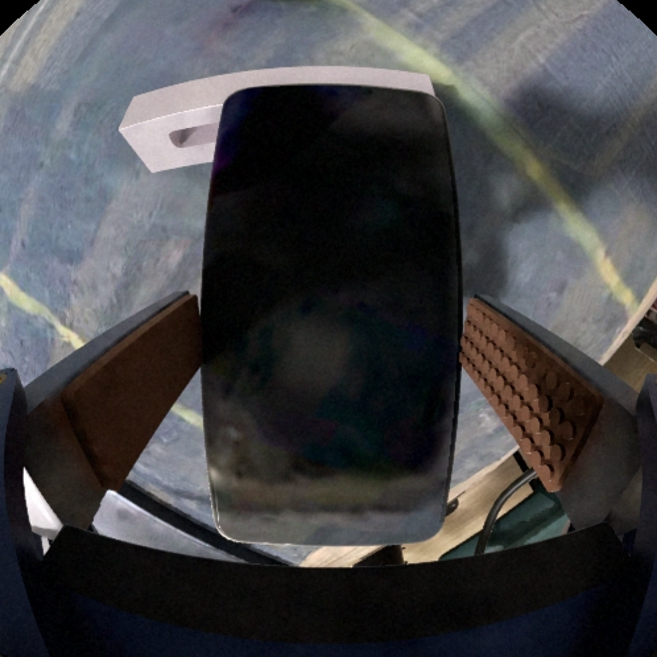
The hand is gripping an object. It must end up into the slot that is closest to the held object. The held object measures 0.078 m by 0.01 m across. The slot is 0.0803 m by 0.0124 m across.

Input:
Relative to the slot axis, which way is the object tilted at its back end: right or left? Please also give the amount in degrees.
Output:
1 degree right
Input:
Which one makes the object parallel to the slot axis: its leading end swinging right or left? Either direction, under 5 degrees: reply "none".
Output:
none
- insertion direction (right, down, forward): [0.00, -1.00, 0.06]
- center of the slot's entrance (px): (258, 127)
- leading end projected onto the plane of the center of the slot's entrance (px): (334, 84)
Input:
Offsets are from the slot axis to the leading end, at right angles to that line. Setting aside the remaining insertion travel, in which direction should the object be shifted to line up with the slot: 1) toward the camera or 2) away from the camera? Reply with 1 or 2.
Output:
2
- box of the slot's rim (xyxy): [168, 114, 355, 147]
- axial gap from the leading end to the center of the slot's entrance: 3.1 mm
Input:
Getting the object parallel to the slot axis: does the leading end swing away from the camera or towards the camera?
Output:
away
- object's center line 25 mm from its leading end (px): (334, 140)
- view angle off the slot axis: 44 degrees
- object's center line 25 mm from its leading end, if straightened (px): (335, 132)
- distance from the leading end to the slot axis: 38.3 mm
